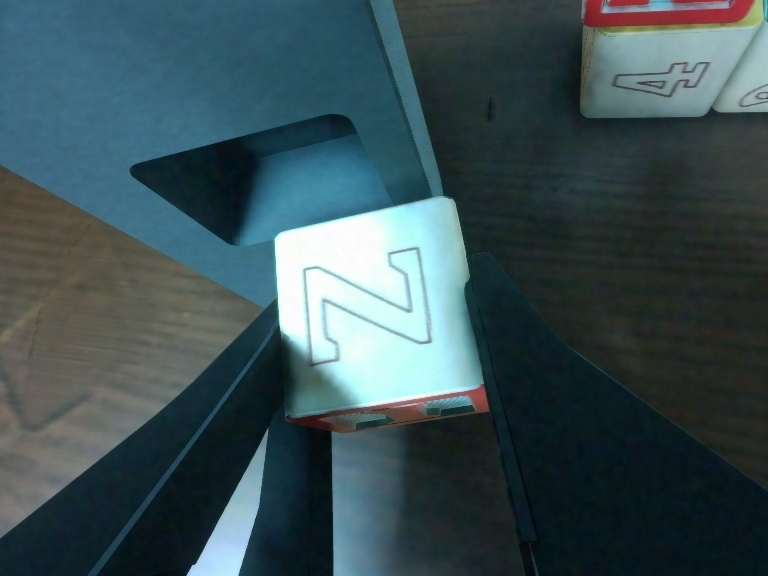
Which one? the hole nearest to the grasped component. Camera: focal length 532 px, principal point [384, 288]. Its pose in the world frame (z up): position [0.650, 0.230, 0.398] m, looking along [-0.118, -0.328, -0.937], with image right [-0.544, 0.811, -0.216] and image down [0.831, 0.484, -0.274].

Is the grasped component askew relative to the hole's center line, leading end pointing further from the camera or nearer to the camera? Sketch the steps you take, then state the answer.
If it were straight, the grasped component would be seen about 68° from end-on
It's seen about 65° from end-on
Its tail end leans 68 - 65 = 3° nearer to the camera, so its leading end points further from the camera
Answer: Further
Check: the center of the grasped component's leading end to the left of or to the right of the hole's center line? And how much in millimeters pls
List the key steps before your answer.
Leading end at [379, 249], hole at [278, 193]
Gap along the axis ≈ 4.1 mm
Pushed straight in, it lands at [377, 228]
Its miss has a component of 93.6 px to the right
Scale that way ≈ 5.93 px/mm
Offset = 93.6 / 5.93 = 15.8 mm
Answer: Right, 15.8 mm
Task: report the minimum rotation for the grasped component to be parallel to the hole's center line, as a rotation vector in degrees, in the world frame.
[-2, 2, 0]
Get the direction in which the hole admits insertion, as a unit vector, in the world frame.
[-0.75, -0.66, 0.00]
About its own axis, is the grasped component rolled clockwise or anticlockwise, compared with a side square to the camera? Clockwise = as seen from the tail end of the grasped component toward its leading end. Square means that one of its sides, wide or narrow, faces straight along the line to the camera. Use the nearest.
Anticlockwise
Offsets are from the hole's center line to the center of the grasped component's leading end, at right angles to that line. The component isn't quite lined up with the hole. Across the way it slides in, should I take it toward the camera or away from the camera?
toward
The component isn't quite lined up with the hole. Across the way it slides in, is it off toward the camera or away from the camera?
away
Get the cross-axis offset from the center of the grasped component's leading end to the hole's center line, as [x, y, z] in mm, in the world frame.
[7.2, -8.2, 20.2]
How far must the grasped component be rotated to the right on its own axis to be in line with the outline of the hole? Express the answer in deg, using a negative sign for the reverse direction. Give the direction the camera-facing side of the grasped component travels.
-1
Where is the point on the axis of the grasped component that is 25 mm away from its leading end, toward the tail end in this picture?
[398, 384]
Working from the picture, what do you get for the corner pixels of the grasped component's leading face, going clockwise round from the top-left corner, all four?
[268, 232], [452, 191], [467, 262], [327, 290]
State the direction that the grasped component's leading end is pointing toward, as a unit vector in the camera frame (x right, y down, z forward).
[-0.12, -0.93, 0.35]
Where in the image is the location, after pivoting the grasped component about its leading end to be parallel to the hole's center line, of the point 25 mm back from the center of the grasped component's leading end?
[398, 386]
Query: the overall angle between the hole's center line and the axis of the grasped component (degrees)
3°
